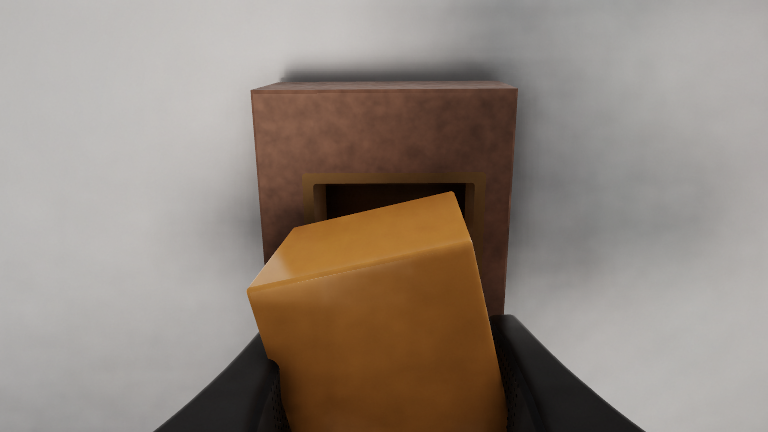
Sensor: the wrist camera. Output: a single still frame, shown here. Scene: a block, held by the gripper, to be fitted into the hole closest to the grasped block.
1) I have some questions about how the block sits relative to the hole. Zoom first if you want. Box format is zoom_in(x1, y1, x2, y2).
zoom_in(230, 90, 570, 430)
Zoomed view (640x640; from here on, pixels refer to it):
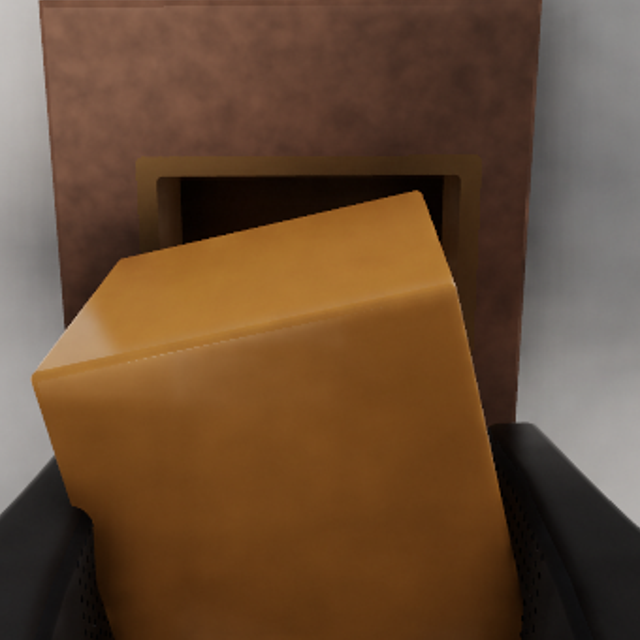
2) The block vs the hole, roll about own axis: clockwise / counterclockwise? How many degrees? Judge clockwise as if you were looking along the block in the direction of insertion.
13.1 deg counterclockwise
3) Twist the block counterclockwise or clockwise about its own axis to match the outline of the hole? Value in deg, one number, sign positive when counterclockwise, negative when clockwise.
-13.1
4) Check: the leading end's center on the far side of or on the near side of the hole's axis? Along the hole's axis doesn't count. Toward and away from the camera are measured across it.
far side
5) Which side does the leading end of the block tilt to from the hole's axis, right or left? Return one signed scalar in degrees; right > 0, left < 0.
0.4
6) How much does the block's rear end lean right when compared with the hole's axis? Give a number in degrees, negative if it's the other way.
-0.4
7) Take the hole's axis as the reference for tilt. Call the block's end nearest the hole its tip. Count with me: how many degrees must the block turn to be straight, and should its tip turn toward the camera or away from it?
2.6 degrees, toward the camera.
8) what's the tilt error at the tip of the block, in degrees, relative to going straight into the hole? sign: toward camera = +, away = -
-2.6°
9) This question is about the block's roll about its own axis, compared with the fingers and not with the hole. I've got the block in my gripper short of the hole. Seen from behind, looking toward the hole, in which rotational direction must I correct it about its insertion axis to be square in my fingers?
Clockwise
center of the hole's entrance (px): [307, 317]
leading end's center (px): [302, 366]
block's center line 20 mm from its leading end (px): [296, 433]
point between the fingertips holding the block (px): [310, 473]
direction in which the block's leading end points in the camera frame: [0.05, -0.25, 0.97]
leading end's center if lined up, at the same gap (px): [306, 344]
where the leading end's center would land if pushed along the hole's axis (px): [304, 339]
